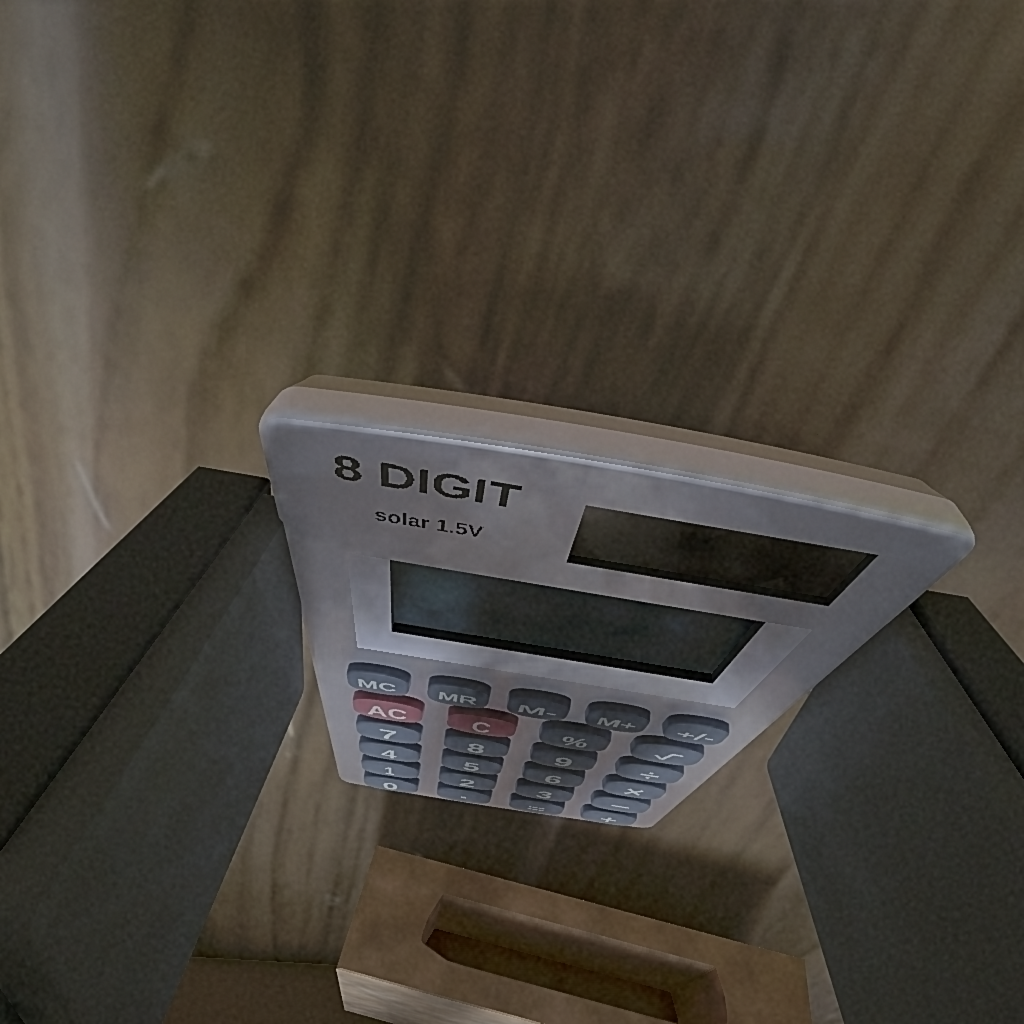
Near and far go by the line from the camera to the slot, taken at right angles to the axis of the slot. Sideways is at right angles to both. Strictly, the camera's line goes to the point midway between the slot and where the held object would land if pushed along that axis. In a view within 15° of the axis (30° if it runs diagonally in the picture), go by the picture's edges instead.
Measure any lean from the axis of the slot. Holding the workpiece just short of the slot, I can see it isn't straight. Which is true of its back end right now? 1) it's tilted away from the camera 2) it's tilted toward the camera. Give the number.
2
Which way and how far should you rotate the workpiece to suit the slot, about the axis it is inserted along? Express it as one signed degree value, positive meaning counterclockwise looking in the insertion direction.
-6°
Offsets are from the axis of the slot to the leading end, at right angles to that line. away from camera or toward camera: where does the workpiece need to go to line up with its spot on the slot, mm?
toward camera, 7.8 mm
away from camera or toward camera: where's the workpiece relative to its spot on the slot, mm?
away from camera, 7.8 mm
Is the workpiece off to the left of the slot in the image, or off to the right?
It's off to the left.
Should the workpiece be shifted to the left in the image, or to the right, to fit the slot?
It should be shifted to the right.
